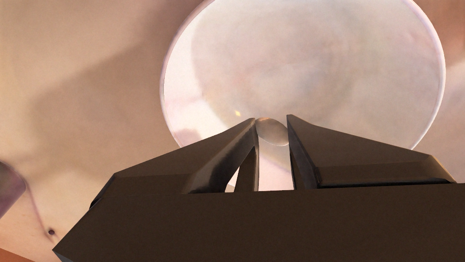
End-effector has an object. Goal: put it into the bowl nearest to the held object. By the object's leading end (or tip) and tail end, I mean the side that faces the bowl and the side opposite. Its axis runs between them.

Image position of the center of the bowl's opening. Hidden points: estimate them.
(288, 118)

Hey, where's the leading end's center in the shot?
(272, 130)

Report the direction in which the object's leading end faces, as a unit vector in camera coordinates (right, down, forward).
[0.03, -0.63, 0.78]

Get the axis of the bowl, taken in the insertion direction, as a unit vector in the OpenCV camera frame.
[0.14, -0.65, 0.75]

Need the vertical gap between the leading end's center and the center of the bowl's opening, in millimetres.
3 mm

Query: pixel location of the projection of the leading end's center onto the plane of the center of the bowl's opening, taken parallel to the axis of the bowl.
(272, 126)

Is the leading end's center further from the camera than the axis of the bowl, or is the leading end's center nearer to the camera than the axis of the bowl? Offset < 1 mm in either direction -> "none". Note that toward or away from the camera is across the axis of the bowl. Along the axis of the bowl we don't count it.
Further

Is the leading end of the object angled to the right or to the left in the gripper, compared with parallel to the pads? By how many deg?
Unclear from this view: somewhere between 24° left and 15° right. A closer look or another angle would help.

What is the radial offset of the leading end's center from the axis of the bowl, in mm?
8 mm
